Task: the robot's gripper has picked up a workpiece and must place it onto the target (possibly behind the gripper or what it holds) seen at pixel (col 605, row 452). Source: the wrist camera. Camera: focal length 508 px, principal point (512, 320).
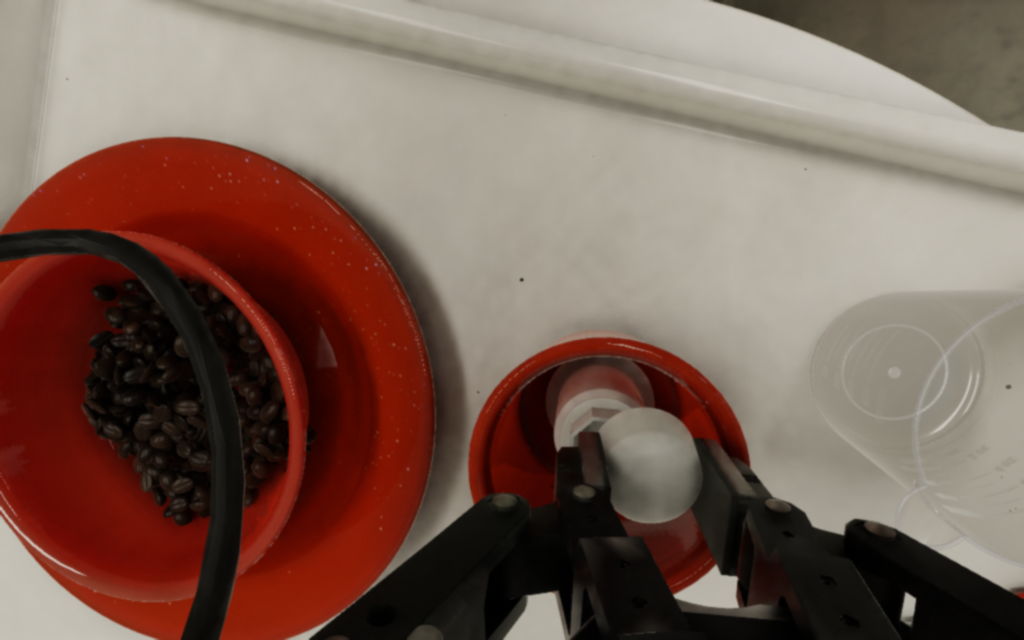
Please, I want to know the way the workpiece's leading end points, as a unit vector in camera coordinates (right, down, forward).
[0.09, -0.25, 0.96]
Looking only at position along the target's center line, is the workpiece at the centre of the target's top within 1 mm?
No
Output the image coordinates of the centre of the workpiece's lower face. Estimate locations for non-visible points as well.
(642, 454)
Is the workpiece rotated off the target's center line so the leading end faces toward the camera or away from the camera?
Toward
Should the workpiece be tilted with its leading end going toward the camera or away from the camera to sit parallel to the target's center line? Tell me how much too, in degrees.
Away, 9 deg
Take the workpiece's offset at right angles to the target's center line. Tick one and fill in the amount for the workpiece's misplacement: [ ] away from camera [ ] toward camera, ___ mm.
Toward camera, 2.8 mm
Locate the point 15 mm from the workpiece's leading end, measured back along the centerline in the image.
(651, 480)
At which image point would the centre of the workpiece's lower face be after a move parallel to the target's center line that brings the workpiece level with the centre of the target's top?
(638, 439)
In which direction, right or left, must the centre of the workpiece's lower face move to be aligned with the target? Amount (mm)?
Left, 11.9 mm
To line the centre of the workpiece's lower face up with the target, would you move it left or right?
Left
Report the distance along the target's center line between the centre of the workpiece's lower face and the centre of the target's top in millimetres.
14.4 mm
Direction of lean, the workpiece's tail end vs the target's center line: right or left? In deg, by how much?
Right, 1 deg
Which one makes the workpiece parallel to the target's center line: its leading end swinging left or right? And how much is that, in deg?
Right, 1 deg
